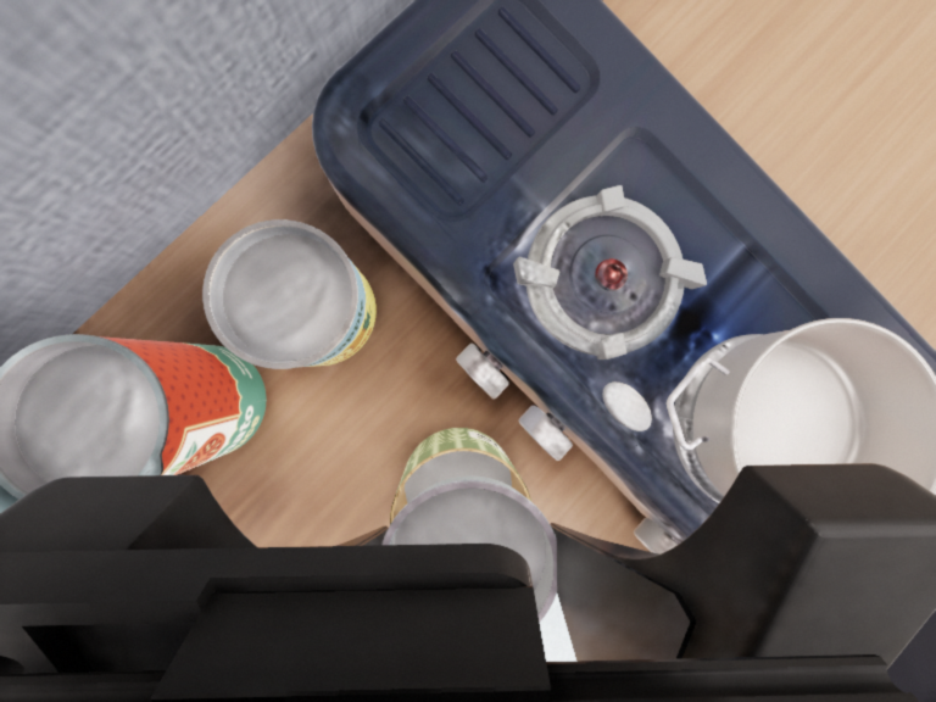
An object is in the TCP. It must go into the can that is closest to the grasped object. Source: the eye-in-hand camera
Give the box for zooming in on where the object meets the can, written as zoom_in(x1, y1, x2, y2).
zoom_in(310, 392, 620, 702)
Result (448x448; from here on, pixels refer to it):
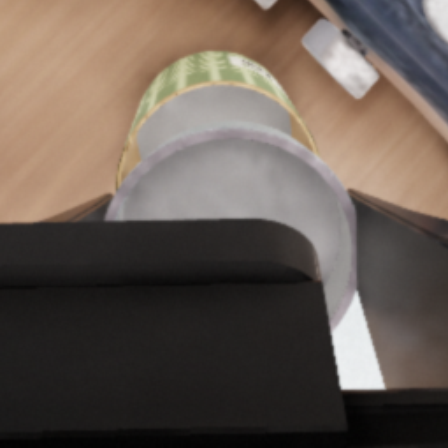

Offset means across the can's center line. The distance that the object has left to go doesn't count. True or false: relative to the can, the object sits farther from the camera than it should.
True

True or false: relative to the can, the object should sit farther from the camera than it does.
False

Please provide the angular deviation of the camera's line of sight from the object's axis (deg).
32°

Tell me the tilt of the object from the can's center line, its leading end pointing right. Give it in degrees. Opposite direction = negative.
+4

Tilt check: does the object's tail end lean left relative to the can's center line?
Yes

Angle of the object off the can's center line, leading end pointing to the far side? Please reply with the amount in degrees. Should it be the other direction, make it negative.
-6

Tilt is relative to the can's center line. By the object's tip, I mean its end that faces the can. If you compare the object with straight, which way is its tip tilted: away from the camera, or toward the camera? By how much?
Toward the camera, 6 degrees

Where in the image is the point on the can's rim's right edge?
(317, 167)

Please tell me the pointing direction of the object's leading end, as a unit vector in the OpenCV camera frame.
[-0.02, -0.08, 1.00]

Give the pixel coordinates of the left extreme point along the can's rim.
(120, 203)

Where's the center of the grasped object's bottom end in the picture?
(230, 229)

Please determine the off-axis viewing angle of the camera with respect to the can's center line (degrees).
23°

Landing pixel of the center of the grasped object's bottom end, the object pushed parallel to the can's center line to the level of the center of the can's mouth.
(224, 190)

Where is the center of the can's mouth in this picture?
(220, 185)
